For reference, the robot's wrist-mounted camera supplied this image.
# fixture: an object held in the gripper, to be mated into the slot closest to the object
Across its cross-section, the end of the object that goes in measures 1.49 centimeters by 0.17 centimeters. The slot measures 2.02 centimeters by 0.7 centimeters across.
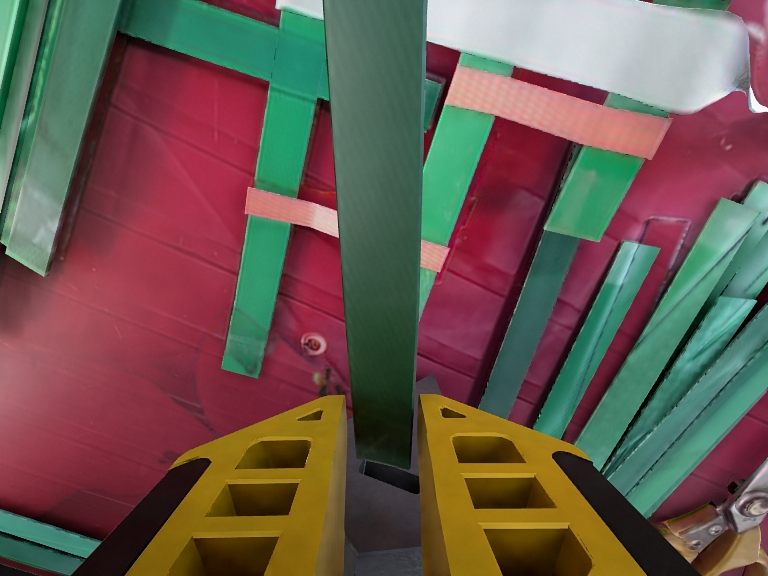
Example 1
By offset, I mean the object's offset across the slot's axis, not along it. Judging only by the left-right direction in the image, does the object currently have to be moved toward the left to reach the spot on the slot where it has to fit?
No
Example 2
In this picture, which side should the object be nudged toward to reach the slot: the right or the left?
It should be nudged toward the right.
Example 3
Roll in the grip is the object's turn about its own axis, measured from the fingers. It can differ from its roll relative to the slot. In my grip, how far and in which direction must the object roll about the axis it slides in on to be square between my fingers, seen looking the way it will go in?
20° counterclockwise
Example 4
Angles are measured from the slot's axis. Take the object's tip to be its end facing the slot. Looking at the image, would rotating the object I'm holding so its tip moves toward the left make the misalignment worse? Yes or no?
No
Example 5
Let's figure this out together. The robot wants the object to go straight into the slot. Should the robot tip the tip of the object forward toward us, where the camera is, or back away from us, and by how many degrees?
Forward toward us, 8 degrees.
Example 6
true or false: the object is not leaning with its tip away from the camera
false
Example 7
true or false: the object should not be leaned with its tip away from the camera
true
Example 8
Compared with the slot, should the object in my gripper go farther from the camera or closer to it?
It should go farther from the camera.
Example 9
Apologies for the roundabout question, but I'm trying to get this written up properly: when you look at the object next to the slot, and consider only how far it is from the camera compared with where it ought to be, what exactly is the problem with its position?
It's too close to the camera
